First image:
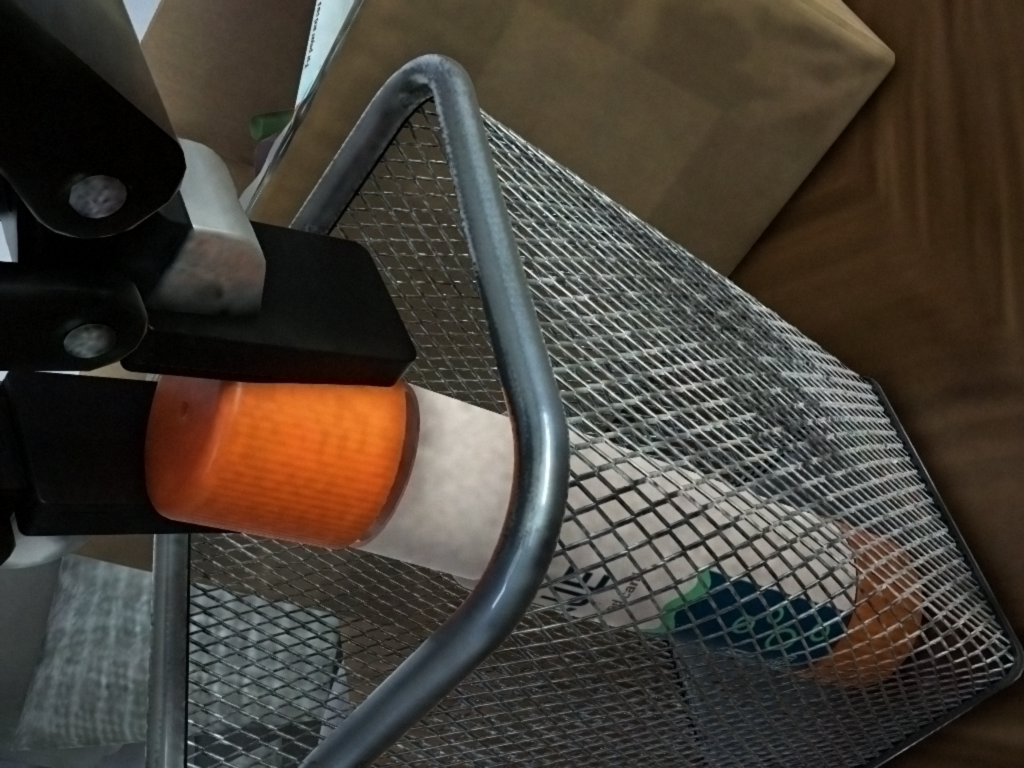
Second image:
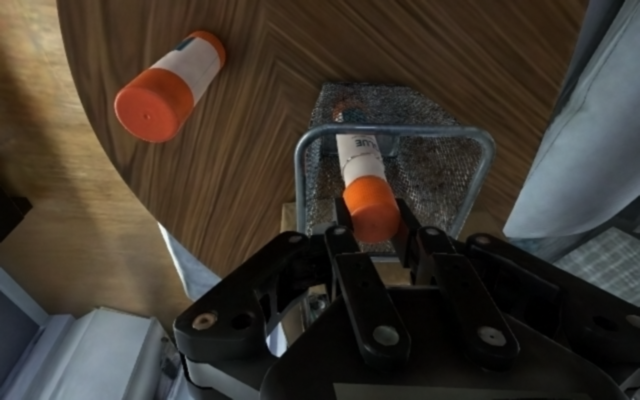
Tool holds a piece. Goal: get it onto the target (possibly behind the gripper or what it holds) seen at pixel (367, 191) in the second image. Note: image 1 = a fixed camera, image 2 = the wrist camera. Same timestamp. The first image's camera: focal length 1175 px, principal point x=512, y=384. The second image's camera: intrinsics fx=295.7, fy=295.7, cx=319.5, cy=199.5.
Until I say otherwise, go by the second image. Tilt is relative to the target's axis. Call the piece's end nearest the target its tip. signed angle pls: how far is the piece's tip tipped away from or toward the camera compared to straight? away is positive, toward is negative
+6°

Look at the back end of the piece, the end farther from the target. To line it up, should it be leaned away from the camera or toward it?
Away

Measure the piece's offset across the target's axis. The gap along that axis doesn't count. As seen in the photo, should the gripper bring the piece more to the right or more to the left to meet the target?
It should bring it more to the right.
